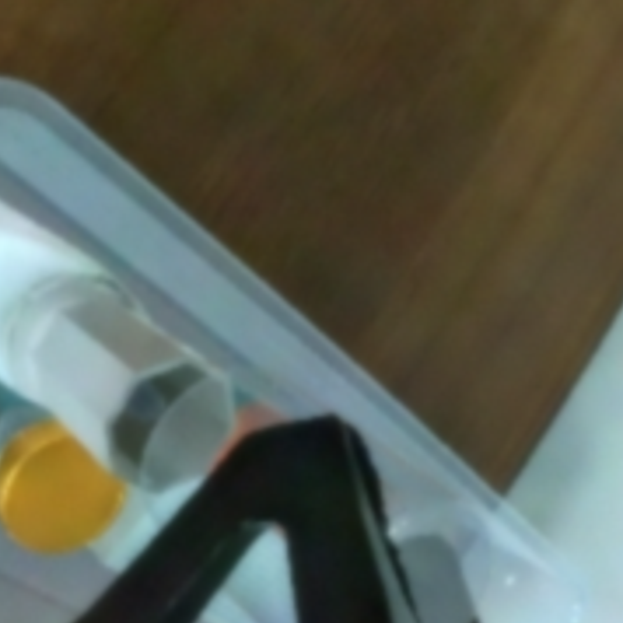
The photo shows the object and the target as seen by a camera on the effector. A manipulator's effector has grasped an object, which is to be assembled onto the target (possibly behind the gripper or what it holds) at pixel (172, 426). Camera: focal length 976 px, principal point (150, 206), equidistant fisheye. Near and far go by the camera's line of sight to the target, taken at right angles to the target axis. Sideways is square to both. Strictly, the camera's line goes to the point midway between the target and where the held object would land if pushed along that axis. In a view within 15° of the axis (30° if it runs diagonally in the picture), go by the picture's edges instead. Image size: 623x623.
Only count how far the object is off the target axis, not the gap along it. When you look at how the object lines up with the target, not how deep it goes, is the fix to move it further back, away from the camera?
No
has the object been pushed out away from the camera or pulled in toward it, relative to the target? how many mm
pushed out away from the camera, 3.3 mm
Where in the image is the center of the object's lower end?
(227, 456)
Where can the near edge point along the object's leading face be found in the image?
(167, 407)
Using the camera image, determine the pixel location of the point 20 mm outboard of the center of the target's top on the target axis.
(234, 477)
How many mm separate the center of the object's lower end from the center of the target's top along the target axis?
12.0 mm
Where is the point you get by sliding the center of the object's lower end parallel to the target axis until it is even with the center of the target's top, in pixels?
(191, 427)
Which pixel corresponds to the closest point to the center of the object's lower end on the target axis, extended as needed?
(208, 456)
